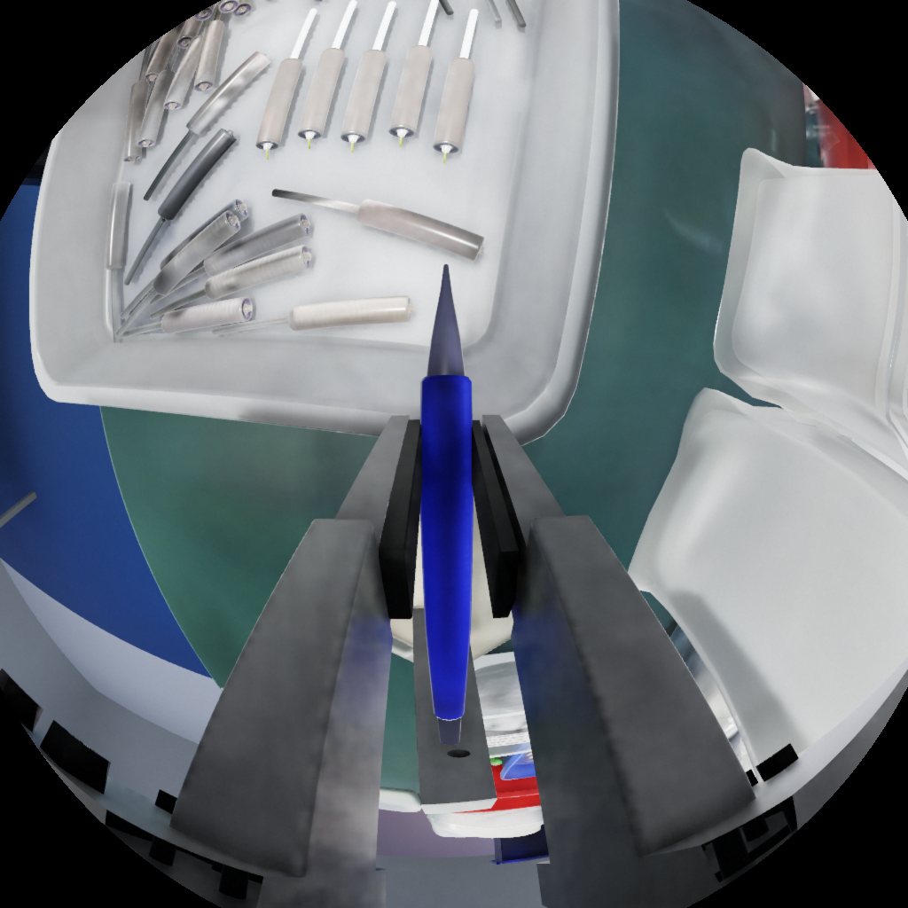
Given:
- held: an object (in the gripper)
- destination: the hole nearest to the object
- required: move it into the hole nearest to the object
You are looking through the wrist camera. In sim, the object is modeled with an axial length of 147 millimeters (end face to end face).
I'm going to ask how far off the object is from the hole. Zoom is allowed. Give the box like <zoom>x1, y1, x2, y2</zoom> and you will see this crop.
<zoom>400, 680, 500, 780</zoom>
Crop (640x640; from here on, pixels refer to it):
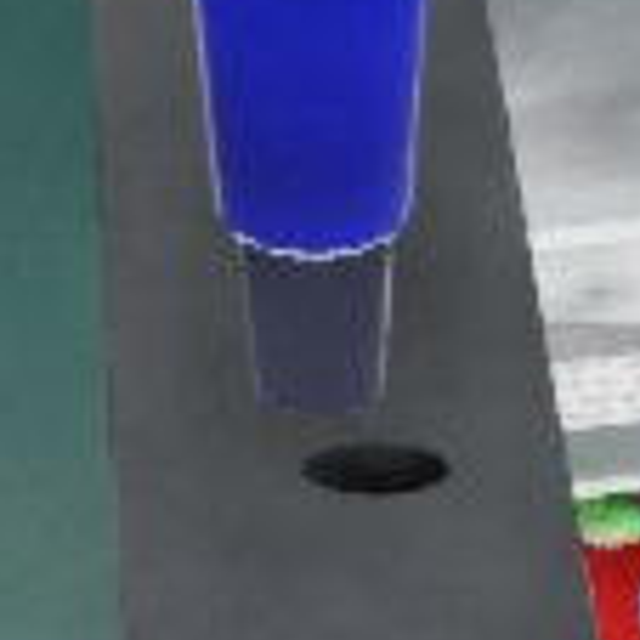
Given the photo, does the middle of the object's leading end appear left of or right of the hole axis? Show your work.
Leading end at (318, 412), hole at (376, 469)
Gap along the axis ≈ 10.7 mm
Pushed straight in, it lands at (320, 462)
Its miss has a component of 56.0 px left
Scale that way ≈ 16.82 px/mm
Offset = 56.0 / 16.82 = 3.3 mm
Answer: left
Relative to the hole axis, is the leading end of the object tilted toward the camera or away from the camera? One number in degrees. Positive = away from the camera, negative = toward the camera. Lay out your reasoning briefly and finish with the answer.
If it were straight, the object would be seen about 18° from end-on
It's seen about 32° from end-on
Its rear end leans 32 - 18 = 14° away from the camera, so its leading end points toward the camera
Answer: -14
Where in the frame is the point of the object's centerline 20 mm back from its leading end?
(315, 219)
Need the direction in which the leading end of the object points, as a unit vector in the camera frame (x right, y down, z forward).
[0.00, 0.98, 0.18]
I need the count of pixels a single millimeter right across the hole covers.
16.8
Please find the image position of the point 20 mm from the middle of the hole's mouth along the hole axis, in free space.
(380, 371)
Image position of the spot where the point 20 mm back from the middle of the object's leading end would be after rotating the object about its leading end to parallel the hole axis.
(315, 297)
